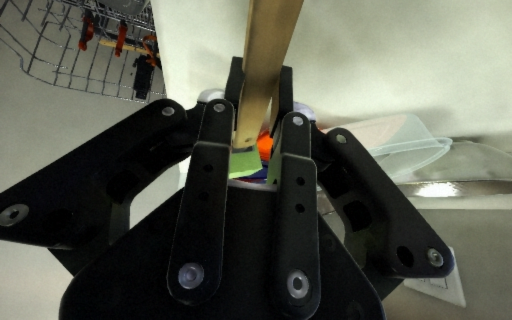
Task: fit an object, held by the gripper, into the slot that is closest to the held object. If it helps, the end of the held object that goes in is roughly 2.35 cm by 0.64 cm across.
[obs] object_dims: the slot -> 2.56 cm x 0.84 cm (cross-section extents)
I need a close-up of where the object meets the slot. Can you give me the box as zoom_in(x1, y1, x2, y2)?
zoom_in(220, 80, 320, 180)
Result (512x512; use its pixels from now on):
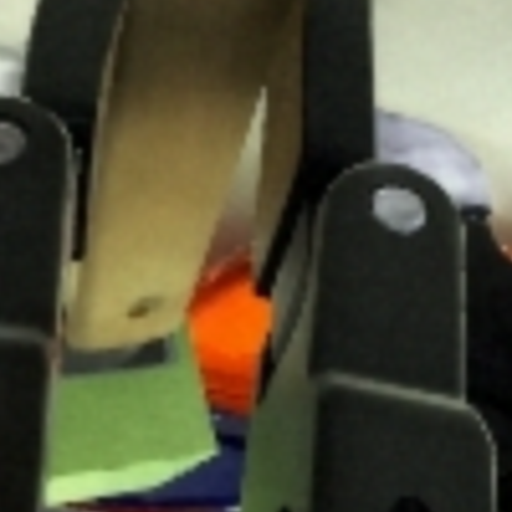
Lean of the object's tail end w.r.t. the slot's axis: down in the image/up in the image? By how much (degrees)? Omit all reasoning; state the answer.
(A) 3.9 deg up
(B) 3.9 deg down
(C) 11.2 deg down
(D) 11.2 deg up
A
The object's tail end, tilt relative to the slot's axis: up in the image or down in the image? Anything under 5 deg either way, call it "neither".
neither
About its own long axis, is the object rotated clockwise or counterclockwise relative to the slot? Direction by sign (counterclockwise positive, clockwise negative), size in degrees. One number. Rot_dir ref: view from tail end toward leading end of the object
0.4
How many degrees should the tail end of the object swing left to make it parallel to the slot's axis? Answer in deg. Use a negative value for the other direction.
-11.0
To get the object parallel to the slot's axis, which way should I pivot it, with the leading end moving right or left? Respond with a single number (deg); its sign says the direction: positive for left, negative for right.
11.0
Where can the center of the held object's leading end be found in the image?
(120, 332)
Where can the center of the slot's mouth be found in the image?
(108, 351)
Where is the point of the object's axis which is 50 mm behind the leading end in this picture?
(151, 200)
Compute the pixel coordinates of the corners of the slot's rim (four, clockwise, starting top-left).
(46, 338), (160, 326), (168, 363), (54, 376)
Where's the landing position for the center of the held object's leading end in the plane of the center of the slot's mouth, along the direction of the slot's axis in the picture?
(108, 347)
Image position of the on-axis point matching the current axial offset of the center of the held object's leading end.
(121, 336)
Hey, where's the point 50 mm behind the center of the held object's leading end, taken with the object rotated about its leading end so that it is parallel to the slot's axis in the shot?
(212, 227)
